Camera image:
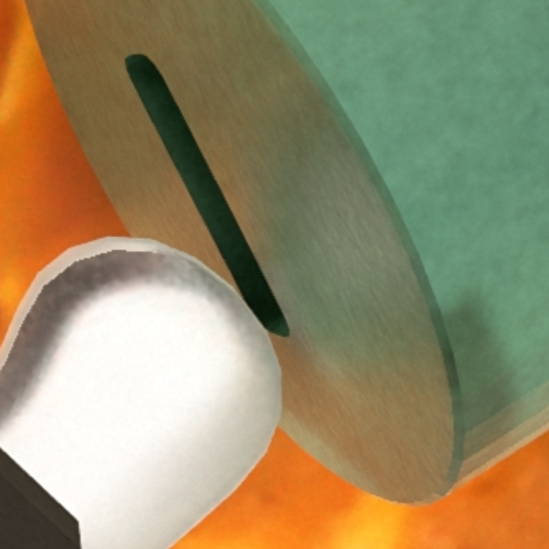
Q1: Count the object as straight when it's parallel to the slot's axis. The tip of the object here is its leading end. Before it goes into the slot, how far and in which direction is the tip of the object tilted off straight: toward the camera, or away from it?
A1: 15° toward the camera

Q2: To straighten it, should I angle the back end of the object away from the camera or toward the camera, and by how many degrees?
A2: Toward the camera, 15 degrees

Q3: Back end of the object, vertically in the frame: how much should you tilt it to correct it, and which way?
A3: 7°, up

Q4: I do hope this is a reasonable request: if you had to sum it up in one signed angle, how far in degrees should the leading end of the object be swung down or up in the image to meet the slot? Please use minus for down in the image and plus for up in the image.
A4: -7°

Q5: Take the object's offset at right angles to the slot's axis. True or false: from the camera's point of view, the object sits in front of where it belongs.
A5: False

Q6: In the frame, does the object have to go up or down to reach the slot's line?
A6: It has to go up in the frame.

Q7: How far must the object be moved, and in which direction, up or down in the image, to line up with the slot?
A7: 13.5 mm up

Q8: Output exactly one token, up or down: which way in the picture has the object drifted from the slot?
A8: down
